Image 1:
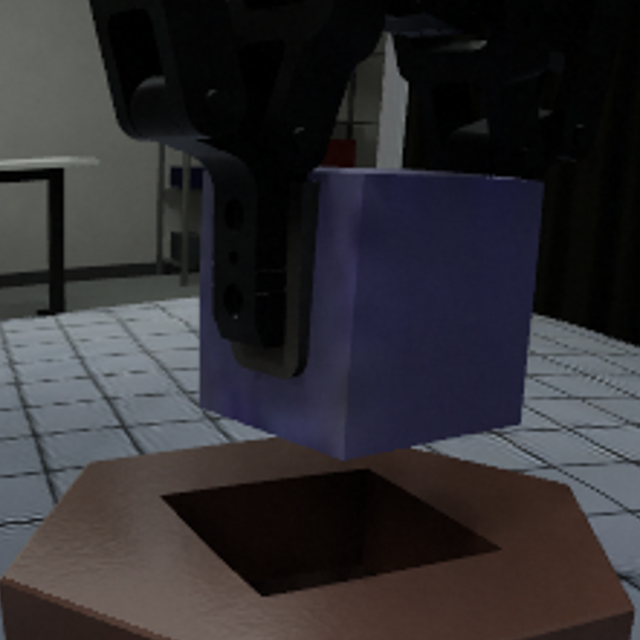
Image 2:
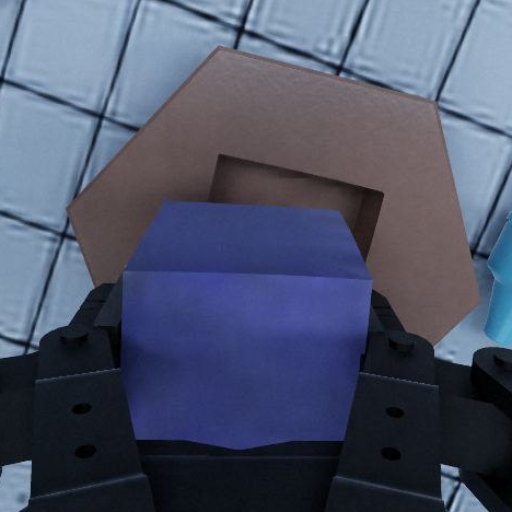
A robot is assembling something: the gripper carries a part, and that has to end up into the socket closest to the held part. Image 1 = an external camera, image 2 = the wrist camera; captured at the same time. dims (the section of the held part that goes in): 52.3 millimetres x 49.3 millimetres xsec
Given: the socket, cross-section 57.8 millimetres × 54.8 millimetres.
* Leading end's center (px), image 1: (356, 414)
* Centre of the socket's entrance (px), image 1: (321, 521)
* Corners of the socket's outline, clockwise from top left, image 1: (156, 496), (365, 466), (505, 550), (261, 598)
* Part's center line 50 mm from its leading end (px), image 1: (363, 181)
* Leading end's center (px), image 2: (247, 290)
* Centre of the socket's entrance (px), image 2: (281, 257)
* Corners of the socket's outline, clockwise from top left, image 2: (218, 151), (386, 191), (338, 354), (178, 321)
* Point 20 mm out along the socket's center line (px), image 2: (285, 280)
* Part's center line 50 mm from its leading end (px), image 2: (249, 392)
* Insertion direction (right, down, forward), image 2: [-0.06, -0.19, 0.98]
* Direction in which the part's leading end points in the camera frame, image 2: [-0.06, -0.22, 0.97]
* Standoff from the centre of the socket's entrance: 21.4 mm
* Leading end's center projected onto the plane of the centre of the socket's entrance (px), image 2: (246, 265)
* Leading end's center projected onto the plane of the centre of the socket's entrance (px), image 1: (351, 506)
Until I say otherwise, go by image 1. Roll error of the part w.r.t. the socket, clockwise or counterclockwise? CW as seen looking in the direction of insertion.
Counterclockwise
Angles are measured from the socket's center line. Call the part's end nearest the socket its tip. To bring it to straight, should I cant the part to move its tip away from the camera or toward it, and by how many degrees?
Tip away from the camera, 2°
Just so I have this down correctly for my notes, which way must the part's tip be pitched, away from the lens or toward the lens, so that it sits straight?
Away
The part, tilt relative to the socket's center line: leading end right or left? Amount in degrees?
Right, 1°
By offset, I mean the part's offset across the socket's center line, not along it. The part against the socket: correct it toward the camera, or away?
toward the camera
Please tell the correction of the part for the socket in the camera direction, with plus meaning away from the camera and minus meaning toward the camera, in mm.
-9.5 mm
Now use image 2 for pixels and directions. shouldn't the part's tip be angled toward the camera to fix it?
no
